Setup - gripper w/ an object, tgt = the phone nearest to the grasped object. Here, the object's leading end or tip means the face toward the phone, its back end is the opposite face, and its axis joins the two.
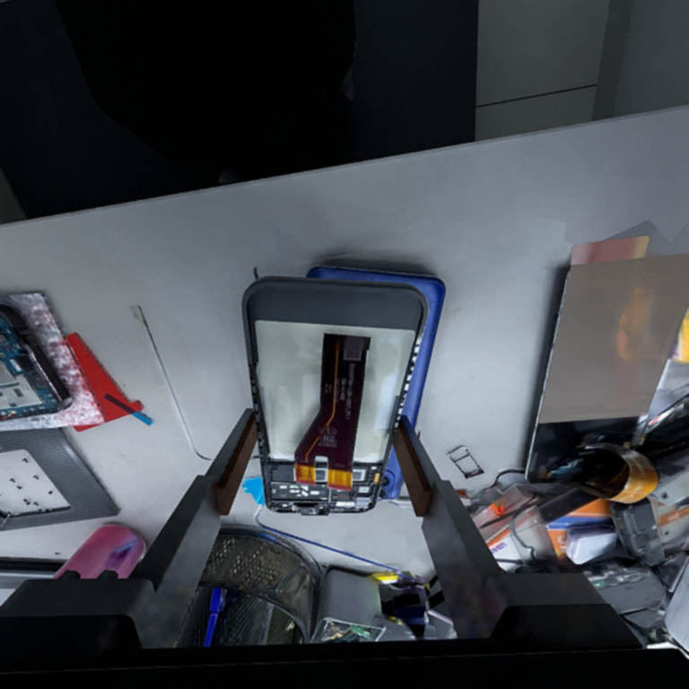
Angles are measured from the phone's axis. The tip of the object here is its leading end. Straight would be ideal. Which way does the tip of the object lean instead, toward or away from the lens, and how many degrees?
Toward the lens, 10.0°
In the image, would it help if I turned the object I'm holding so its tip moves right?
Yes
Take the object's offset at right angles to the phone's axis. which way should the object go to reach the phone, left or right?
right
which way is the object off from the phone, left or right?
left
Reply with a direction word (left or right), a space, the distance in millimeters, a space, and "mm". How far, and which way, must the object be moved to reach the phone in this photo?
right 20 mm
